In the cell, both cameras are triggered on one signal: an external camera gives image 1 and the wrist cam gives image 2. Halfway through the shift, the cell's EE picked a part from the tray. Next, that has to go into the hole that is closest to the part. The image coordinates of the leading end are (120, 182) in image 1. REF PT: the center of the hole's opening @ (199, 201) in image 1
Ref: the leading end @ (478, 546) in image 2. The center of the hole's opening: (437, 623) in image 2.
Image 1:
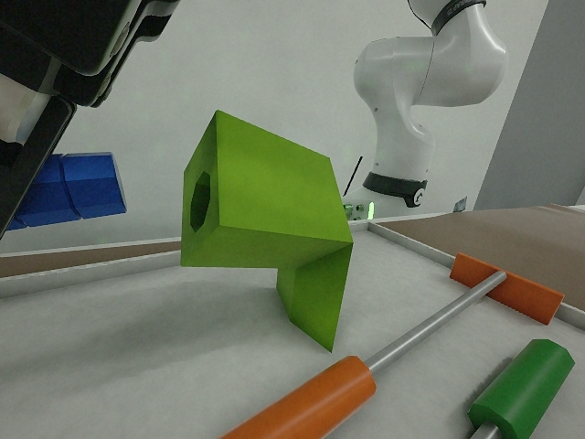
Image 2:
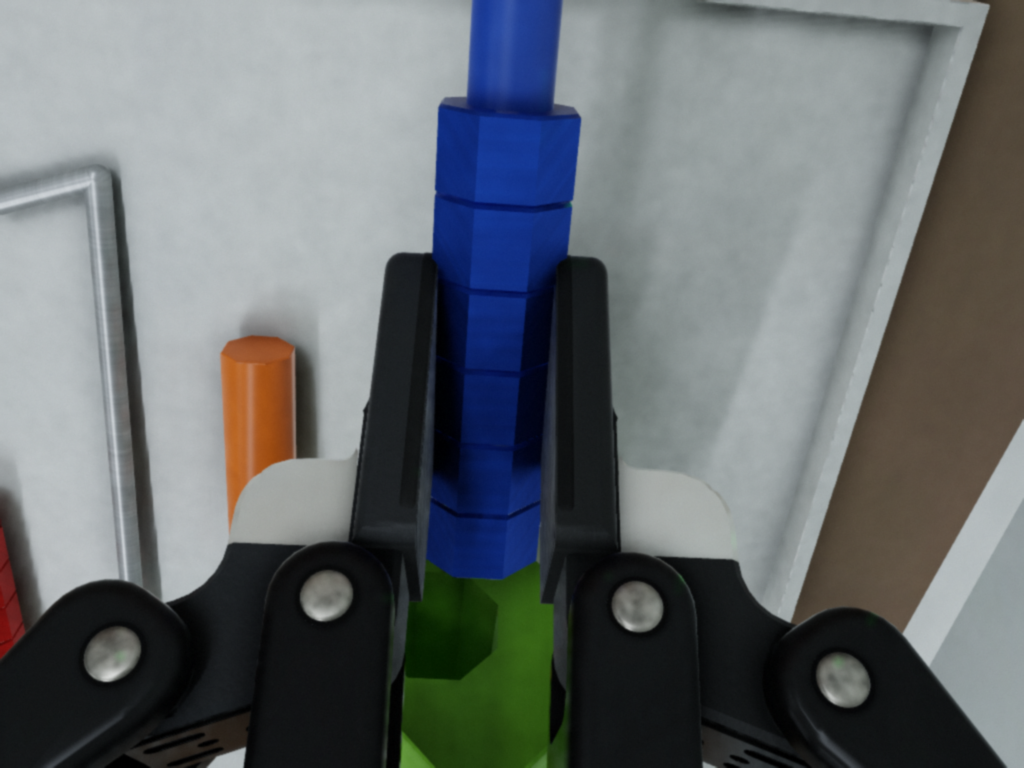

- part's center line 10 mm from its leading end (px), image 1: (73, 186)
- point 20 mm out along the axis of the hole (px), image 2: (442, 547)
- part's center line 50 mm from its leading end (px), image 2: (503, 192)
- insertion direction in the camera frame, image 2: [-0.09, 0.72, 0.69]
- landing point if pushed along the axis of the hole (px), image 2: (469, 625)
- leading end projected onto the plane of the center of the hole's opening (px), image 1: (196, 197)
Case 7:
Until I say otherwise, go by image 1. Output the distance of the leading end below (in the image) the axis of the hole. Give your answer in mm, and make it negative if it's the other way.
-1
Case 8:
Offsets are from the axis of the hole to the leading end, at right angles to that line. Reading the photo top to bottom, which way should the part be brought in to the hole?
Toward the bottom
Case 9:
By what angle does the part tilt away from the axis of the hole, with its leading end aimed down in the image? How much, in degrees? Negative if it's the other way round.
-20
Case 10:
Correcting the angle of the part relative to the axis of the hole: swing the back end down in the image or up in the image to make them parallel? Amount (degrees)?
up, 20°
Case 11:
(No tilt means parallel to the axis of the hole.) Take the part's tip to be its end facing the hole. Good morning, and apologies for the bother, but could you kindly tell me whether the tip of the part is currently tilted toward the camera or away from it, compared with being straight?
Toward
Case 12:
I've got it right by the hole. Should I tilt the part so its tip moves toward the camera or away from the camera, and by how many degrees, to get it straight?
Tip away from the camera, 4°
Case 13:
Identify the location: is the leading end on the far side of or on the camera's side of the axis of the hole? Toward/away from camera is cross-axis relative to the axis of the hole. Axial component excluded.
far side
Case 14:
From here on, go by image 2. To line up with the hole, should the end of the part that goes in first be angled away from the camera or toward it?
away
